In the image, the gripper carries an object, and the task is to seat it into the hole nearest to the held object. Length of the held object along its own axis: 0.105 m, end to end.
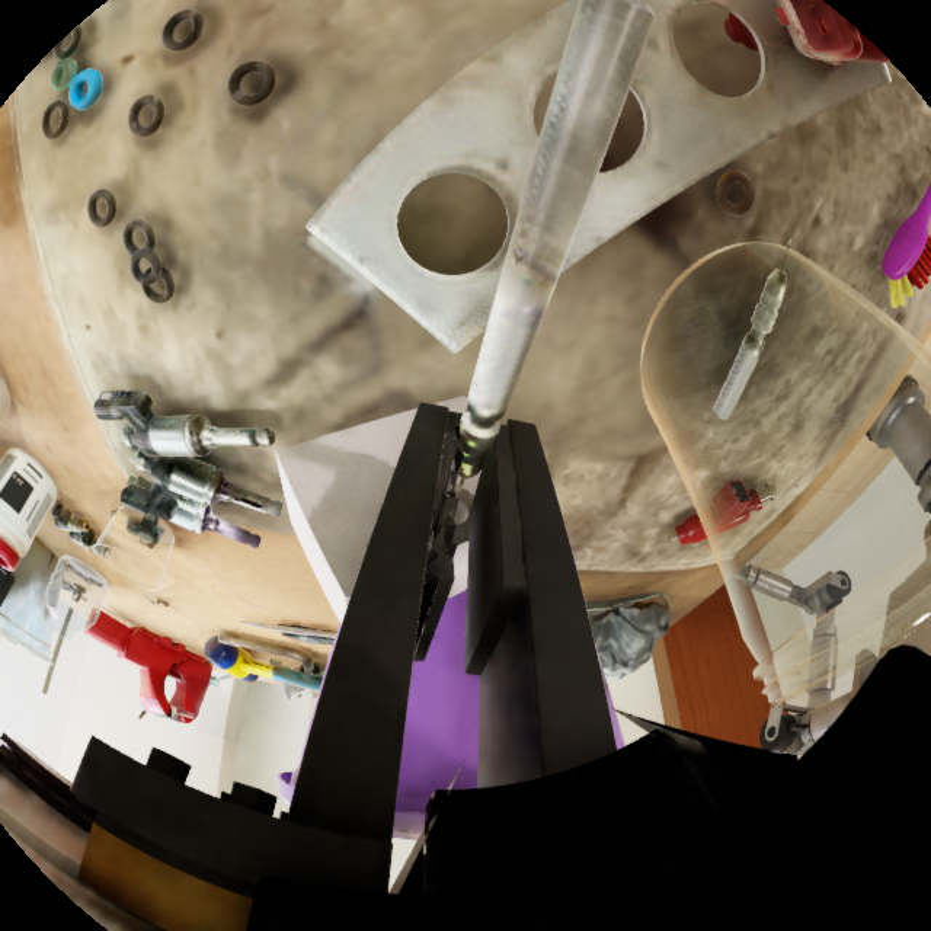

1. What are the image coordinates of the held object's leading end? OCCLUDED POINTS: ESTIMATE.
(457, 493)
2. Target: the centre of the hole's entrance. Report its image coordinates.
(453, 511)
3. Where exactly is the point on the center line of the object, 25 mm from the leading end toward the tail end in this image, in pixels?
(474, 442)
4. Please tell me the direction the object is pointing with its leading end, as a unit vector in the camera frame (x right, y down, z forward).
[-0.16, 0.49, 0.85]
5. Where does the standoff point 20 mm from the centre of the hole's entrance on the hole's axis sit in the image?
(468, 458)
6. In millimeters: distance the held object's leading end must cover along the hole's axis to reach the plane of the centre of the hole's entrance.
2.2 mm
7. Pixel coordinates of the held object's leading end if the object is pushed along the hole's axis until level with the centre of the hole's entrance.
(456, 498)
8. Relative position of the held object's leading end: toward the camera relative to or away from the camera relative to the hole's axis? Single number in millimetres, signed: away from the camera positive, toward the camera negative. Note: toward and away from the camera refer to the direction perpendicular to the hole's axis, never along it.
4.6
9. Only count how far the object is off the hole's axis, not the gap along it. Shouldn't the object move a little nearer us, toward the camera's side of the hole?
Yes
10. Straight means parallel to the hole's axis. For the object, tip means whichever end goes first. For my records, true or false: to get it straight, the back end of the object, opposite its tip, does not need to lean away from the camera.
False
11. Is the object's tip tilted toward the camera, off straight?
No.
